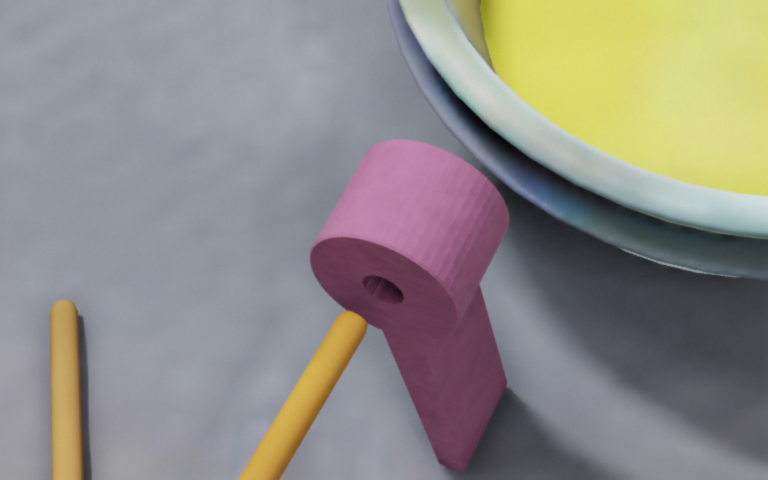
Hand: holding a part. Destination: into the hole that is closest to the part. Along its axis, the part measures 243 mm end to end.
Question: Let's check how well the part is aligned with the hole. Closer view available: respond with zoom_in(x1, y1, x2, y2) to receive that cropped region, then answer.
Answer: zoom_in(240, 230, 470, 460)
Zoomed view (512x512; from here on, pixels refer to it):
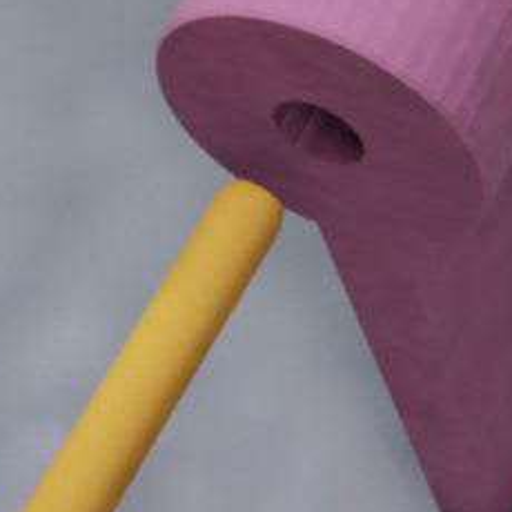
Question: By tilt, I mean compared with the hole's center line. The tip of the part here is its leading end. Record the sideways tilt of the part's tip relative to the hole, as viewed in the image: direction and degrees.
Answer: Right, 2°
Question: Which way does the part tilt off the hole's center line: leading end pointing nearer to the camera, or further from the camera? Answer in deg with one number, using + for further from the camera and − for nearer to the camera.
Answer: -9
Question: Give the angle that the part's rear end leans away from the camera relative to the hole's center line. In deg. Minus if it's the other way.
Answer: 9
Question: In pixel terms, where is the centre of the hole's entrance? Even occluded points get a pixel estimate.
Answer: [318, 133]
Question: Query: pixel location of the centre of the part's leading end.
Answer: [258, 196]
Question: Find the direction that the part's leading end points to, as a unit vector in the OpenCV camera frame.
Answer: [0.49, -0.80, 0.34]
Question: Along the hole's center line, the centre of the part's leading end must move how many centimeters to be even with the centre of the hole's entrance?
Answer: 0.8 cm
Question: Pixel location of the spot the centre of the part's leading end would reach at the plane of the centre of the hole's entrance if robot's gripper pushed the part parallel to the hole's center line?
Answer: [298, 121]
